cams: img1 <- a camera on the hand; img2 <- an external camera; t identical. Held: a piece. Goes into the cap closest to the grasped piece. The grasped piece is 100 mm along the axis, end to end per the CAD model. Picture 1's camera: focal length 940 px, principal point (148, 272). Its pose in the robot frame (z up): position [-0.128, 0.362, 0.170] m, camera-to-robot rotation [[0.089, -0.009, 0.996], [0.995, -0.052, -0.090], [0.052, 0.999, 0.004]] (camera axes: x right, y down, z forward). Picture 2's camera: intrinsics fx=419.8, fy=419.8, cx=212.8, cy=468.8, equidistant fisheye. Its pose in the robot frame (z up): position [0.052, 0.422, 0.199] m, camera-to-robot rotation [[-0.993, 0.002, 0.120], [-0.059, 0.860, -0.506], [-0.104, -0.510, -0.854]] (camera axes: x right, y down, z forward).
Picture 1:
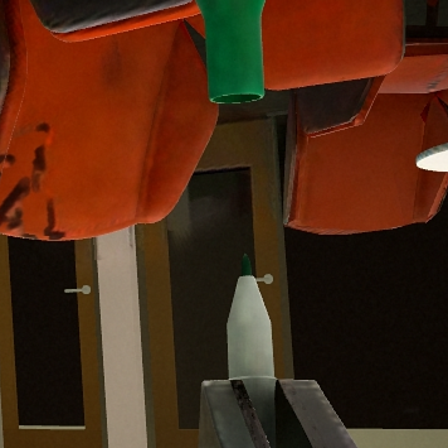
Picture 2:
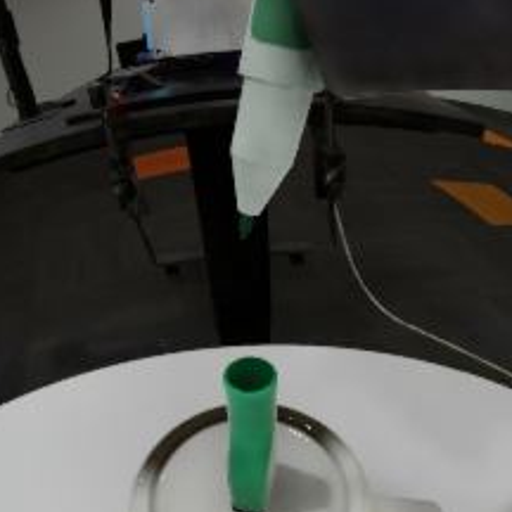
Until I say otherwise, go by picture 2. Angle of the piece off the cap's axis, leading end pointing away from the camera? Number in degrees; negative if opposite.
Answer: 0

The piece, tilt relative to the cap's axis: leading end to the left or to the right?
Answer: Left

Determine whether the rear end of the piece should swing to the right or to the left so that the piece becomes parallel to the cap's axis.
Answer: Left
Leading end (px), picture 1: (245, 252)
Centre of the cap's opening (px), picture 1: (236, 98)
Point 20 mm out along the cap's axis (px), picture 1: (242, 202)
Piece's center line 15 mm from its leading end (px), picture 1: (249, 328)
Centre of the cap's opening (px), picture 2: (250, 374)
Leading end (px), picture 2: (242, 240)
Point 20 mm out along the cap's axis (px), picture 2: (244, 291)
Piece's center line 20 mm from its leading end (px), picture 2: (271, 115)
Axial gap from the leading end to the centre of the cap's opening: 29.7 mm
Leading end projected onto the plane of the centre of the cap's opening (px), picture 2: (250, 374)
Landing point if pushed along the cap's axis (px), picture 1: (237, 98)

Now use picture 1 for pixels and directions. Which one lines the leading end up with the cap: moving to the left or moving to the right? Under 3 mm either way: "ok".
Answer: ok

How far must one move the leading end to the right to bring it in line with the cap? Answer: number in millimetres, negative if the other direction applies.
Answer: -0.1
